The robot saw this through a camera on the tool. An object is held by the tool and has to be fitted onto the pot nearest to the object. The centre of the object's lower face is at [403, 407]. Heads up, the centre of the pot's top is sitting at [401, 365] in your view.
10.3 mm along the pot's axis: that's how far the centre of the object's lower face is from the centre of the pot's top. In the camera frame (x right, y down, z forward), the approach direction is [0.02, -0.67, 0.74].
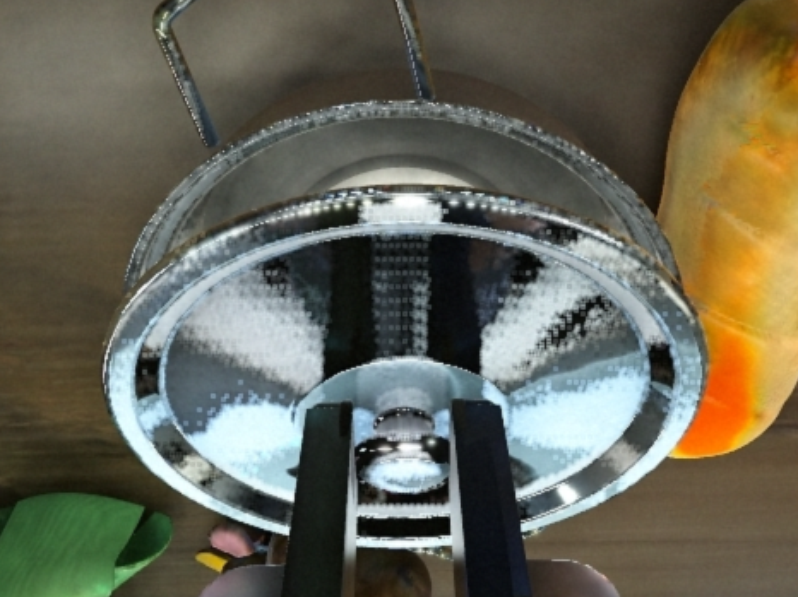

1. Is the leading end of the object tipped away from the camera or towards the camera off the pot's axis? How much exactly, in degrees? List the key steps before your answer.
If it were straight, the object would be seen about 46° from end-on
It's seen about 55° from end-on
Its rear end leans 55 - 46 = 9° away from the camera, so its leading end points towards the camera
=> towards, 9°
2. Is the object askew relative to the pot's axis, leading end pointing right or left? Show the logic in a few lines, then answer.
Leading end at [403, 407]
10 mm back along its center line: [404, 457]
If it were straight, that would be at [402, 451]
The difference has a component of 1.9 px right
At about 6.14 px/mm, that's 1.9 / 6.14 = 0.3 mm
Its rear end leans asin(0.3 / 10) = 2° that way, so its leading end points left
=> left
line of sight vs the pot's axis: 43°
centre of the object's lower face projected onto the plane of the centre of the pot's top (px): [404, 366]
